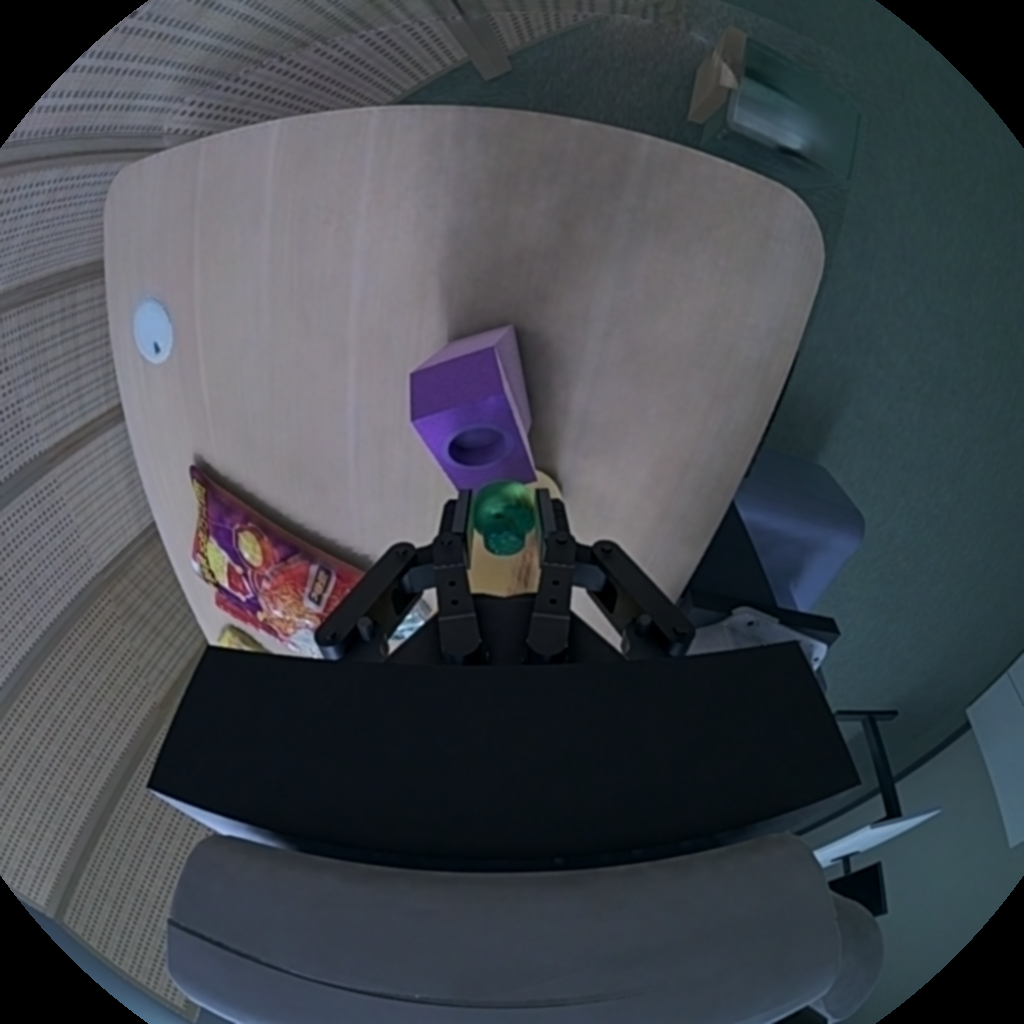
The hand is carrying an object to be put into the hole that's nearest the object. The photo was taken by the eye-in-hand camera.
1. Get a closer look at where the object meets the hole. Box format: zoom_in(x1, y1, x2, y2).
zoom_in(380, 360, 610, 590)
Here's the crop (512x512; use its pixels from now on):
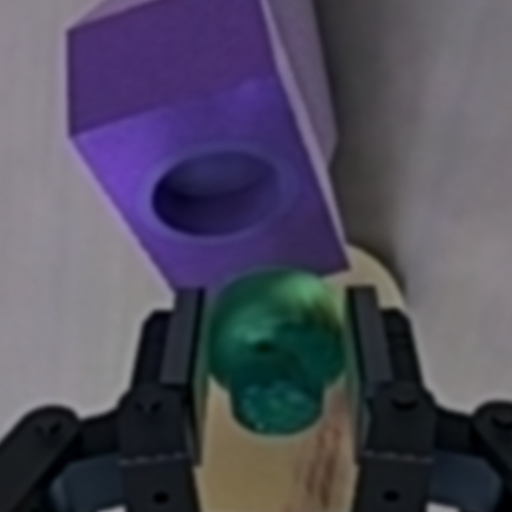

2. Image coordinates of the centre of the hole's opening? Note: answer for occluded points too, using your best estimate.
(217, 195)

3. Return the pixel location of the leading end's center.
(275, 312)

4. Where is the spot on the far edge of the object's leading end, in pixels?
(280, 355)

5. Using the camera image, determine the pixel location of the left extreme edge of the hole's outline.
(151, 207)

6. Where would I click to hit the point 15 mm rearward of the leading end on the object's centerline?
(276, 362)

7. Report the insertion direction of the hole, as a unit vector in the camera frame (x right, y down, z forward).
[-0.17, -0.85, 0.50]

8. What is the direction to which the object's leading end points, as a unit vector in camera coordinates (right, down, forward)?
[-0.03, -0.76, 0.65]

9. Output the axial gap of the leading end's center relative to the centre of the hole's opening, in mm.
37.0

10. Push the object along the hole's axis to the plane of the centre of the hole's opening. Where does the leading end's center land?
(253, 191)

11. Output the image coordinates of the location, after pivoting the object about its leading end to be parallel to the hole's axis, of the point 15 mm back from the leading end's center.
(286, 368)

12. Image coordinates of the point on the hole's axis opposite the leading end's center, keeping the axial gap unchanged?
(237, 318)

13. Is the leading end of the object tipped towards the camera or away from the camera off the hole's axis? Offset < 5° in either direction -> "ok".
Away

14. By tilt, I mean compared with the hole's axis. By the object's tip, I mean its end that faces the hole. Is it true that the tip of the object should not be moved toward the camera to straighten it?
No
